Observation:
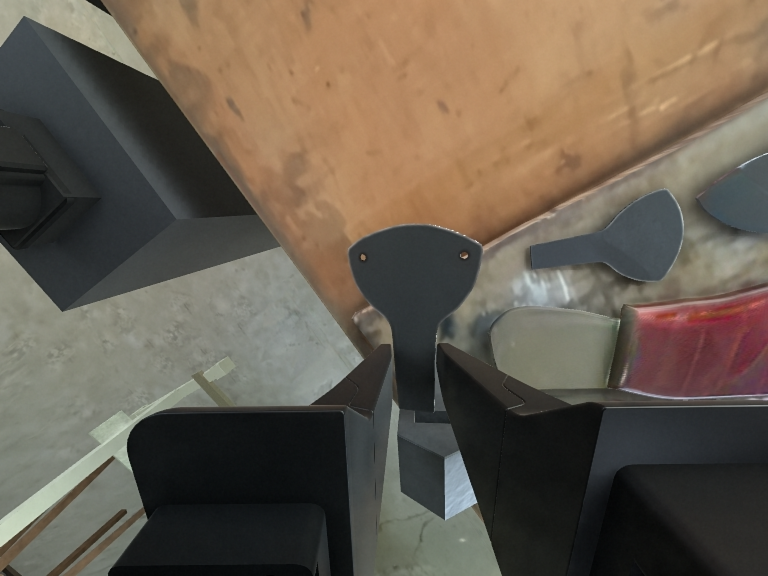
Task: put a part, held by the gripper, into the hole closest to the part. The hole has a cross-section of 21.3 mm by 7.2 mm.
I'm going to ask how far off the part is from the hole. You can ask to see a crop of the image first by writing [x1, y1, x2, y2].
[310, 290, 490, 470]
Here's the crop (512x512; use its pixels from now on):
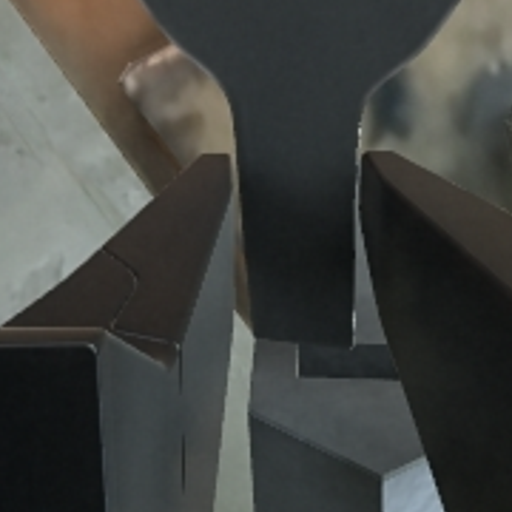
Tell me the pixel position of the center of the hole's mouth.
[370, 361]
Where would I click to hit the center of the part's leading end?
[302, 341]
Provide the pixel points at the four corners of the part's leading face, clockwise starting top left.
[254, 332], [353, 345], [353, 350], [252, 338]
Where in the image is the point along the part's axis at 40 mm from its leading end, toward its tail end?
[291, 70]
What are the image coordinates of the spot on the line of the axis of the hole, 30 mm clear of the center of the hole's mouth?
[368, 175]
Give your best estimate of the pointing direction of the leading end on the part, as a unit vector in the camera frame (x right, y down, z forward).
[0.06, 0.98, 0.20]
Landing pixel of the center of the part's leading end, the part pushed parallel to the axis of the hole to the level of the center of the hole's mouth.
[303, 372]
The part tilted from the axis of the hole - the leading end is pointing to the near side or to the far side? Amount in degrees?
near side, 5 degrees
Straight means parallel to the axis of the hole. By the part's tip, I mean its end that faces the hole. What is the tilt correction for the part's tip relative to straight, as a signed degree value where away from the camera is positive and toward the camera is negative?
+5°
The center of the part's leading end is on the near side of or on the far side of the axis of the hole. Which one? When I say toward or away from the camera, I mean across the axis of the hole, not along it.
near side
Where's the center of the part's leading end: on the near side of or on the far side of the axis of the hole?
near side
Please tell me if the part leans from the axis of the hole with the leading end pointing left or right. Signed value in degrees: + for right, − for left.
0
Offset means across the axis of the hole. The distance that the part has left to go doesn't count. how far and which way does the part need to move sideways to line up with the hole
10 mm right
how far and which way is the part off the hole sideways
10 mm left
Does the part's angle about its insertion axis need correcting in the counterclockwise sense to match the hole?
Yes.
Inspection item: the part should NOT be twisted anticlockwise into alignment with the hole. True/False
False
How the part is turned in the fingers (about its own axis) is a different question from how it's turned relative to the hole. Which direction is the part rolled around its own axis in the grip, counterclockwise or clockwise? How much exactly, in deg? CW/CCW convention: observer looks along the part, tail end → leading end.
clockwise, 16 degrees
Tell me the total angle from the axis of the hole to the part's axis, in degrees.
5 degrees
